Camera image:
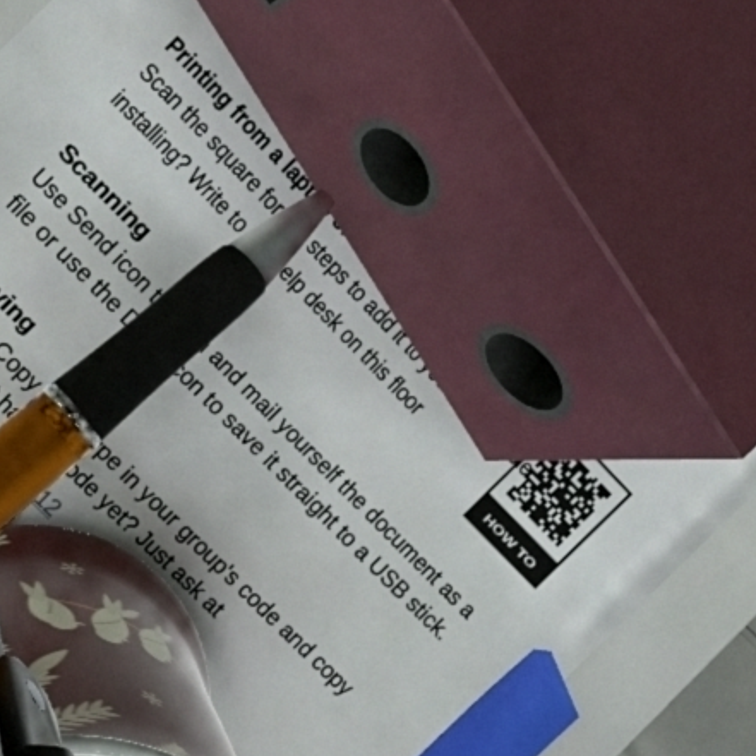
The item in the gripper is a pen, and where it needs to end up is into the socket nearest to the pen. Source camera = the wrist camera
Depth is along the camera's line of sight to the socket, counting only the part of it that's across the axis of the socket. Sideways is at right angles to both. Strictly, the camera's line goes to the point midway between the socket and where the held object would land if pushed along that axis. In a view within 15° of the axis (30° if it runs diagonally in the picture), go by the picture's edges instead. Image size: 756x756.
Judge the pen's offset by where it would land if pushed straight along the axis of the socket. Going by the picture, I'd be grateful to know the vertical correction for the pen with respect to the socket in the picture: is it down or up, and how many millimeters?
Down, 2.0 mm

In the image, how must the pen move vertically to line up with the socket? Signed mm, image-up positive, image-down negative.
-2.0 mm

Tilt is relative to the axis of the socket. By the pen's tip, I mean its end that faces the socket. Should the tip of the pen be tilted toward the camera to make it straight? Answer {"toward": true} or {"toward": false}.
{"toward": false}

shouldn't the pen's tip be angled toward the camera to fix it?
no

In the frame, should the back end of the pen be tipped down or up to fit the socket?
up

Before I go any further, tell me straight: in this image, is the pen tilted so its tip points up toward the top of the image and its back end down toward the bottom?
Yes

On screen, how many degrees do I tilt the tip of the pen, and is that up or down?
6°, down
